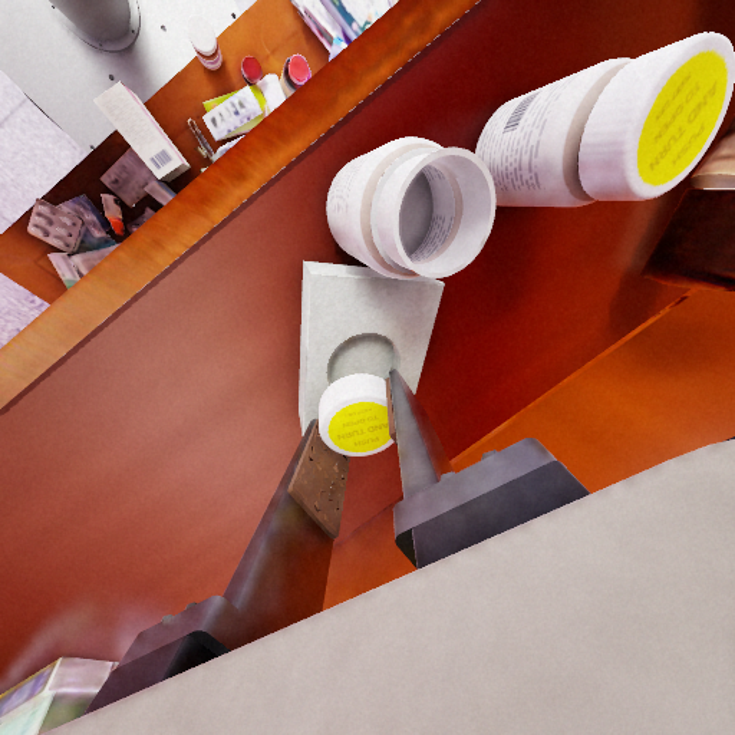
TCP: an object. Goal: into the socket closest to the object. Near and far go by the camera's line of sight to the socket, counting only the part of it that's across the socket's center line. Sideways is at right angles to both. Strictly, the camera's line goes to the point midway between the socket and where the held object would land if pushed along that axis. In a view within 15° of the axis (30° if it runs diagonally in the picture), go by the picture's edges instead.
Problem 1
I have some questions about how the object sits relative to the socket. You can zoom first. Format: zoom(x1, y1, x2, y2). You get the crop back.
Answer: zoom(250, 300, 430, 480)
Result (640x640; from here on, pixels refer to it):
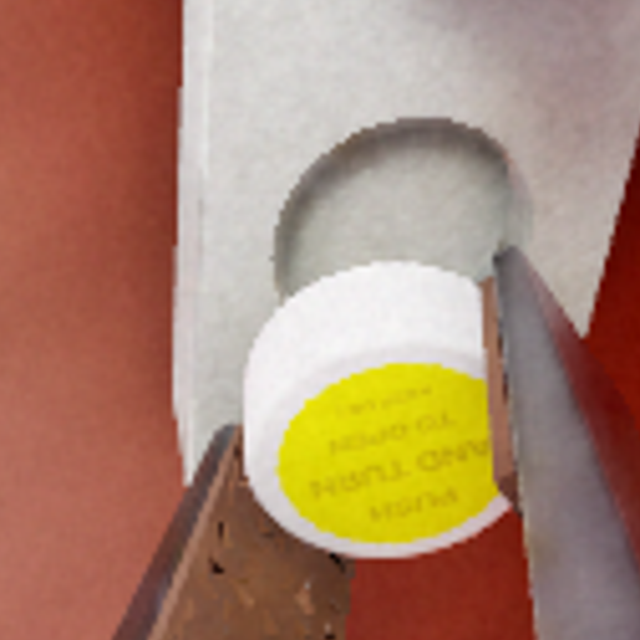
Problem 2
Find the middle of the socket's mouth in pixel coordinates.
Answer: (407, 245)
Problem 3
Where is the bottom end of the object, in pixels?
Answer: (386, 379)
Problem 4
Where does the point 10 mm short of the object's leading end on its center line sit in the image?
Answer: (394, 430)
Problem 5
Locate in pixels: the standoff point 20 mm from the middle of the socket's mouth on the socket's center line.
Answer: (451, 320)
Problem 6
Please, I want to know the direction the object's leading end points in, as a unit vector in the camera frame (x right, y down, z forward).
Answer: [-0.13, -0.53, 0.84]
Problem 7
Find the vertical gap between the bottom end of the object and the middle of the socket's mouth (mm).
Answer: 17
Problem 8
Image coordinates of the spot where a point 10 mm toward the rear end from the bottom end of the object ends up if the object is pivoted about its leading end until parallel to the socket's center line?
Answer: (407, 427)
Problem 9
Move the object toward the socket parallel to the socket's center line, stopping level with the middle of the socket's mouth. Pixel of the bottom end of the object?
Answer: (354, 309)
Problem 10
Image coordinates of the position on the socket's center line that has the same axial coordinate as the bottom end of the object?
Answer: (445, 310)
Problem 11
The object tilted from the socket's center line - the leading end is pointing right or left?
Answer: right
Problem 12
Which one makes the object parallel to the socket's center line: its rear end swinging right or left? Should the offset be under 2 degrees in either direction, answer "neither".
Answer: right
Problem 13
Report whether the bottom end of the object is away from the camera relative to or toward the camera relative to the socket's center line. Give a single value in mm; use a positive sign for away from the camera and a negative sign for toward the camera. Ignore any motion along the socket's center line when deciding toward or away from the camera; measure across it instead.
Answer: +6
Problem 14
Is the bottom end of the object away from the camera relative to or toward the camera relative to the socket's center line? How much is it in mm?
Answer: 6 mm away
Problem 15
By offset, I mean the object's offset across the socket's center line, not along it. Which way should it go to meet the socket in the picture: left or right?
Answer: Right
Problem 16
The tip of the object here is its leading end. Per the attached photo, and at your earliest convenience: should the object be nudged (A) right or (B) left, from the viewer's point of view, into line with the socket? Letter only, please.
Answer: A
